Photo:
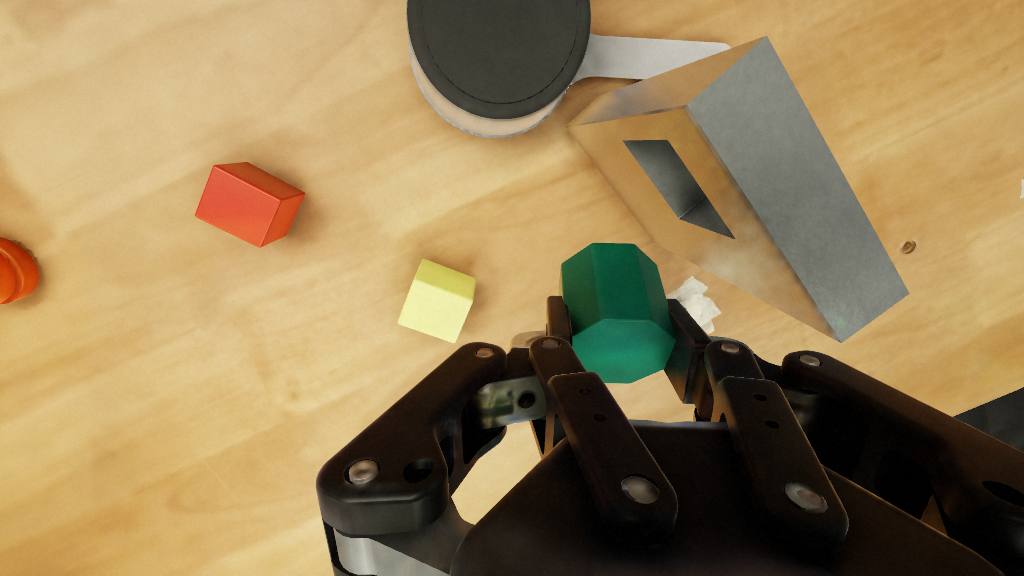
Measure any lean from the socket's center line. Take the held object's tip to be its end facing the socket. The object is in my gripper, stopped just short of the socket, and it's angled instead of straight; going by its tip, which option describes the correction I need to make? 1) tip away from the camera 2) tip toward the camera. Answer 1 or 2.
1
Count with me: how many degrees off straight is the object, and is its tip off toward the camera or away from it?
24 degrees, toward the camera.
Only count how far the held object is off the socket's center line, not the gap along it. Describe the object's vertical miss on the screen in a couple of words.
Too far down
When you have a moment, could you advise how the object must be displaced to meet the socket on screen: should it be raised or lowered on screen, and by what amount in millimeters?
Raised, 24.0 mm
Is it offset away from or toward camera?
Toward
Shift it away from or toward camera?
Away
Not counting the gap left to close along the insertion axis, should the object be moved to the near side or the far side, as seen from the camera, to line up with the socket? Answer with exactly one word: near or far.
far
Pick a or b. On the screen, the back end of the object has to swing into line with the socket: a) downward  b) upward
a
